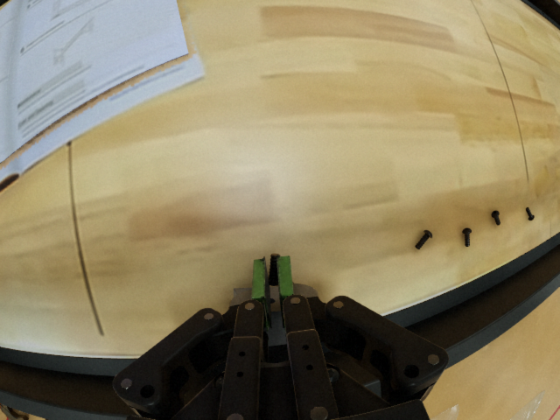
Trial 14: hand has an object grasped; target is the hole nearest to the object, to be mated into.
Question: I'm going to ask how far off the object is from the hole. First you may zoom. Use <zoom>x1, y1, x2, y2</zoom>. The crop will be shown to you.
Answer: <zoom>230, 230, 330, 330</zoom>
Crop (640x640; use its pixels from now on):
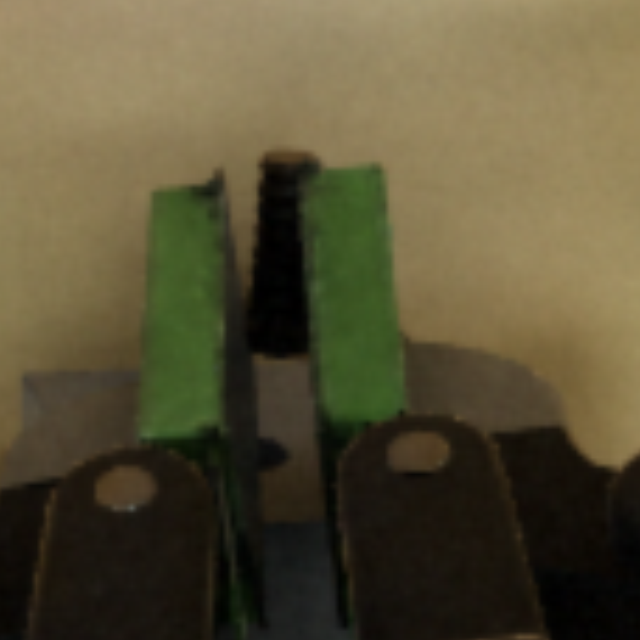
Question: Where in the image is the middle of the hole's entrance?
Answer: (228, 452)
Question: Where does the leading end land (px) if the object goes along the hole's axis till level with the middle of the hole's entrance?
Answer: (269, 479)
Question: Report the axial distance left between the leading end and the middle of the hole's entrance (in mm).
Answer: 14
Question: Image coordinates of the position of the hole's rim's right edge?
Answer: (290, 455)
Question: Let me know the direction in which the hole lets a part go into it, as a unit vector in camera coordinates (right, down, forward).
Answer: [-0.05, 1.00, 0.00]
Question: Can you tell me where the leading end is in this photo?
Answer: (275, 348)
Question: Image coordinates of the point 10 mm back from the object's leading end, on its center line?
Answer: (283, 251)
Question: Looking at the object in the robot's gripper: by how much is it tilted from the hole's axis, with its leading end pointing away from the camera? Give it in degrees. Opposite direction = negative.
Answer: 7
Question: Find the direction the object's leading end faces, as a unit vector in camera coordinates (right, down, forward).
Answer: [-0.08, 0.99, 0.11]
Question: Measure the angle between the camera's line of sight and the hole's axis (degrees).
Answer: 70
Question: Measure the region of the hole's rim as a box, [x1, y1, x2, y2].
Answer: [166, 432, 289, 474]
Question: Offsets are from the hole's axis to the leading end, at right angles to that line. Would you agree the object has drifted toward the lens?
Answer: Yes
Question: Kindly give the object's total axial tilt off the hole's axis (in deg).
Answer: 7
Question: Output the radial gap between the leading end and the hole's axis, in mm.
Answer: 9
